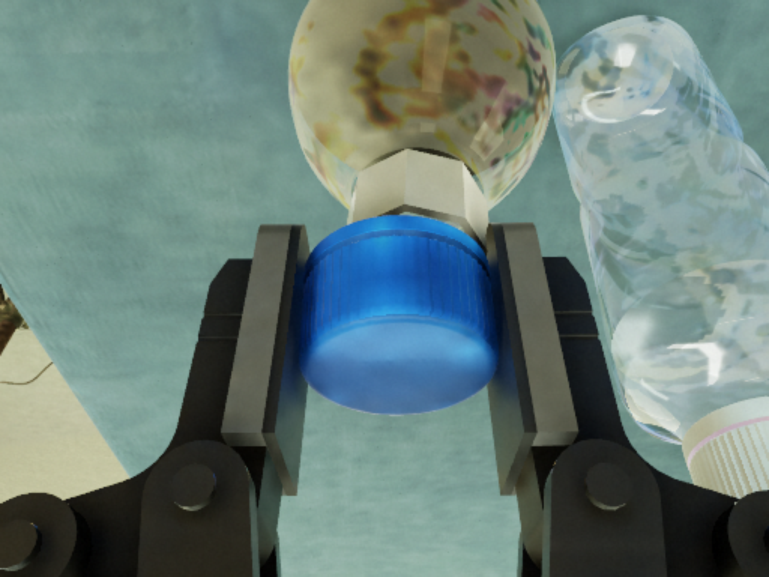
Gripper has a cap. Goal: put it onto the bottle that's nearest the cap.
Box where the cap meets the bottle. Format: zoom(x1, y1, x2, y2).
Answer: zoom(260, 160, 540, 440)
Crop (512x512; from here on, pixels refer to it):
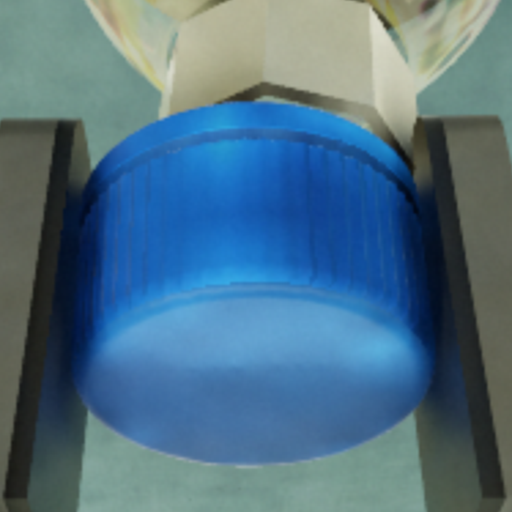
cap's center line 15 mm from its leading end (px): (252, 359)
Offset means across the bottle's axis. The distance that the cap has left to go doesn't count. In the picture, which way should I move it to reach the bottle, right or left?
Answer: right
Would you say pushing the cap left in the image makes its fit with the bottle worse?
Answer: Yes
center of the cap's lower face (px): (249, 218)
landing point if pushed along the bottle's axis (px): (250, 199)
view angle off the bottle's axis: 44 deg
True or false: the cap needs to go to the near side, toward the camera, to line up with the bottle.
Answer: True
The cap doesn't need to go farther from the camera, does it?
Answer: No, it doesn't.
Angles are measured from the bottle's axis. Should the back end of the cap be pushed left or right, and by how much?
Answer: Left, 4°
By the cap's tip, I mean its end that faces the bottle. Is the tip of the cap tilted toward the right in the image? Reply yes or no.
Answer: no
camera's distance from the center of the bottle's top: 10.6 cm
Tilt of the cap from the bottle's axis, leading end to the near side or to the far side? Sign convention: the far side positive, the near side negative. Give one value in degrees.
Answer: -5
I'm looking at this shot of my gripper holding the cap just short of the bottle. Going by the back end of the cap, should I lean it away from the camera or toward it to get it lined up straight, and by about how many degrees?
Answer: Toward the camera, 5°
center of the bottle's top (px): (281, 189)
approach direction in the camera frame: [0.05, -0.73, 0.68]
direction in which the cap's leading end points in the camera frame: [-0.01, -0.79, 0.62]
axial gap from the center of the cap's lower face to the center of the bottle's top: 2.5 mm
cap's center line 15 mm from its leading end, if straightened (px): (241, 350)
